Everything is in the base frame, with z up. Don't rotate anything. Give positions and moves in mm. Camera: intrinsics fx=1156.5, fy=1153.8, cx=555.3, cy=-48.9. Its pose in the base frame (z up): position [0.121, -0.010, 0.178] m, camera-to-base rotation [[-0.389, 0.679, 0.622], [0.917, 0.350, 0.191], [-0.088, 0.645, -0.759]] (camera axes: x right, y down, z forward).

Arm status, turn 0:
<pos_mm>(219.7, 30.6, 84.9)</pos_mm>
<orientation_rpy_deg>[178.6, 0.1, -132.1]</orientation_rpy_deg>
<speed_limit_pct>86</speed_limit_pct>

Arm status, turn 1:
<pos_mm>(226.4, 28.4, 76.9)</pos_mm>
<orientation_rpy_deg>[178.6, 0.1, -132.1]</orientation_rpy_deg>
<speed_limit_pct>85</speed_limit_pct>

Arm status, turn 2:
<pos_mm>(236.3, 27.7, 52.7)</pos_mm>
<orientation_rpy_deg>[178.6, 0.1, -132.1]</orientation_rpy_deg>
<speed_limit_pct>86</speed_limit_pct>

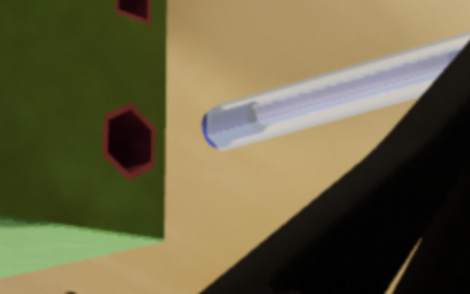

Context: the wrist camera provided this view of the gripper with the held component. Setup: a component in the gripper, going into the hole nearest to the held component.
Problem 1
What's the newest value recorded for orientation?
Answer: [178.6, 0.1, -132.1]
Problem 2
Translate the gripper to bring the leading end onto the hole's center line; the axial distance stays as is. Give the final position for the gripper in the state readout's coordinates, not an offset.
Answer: (236.0, 27.4, 50.0)
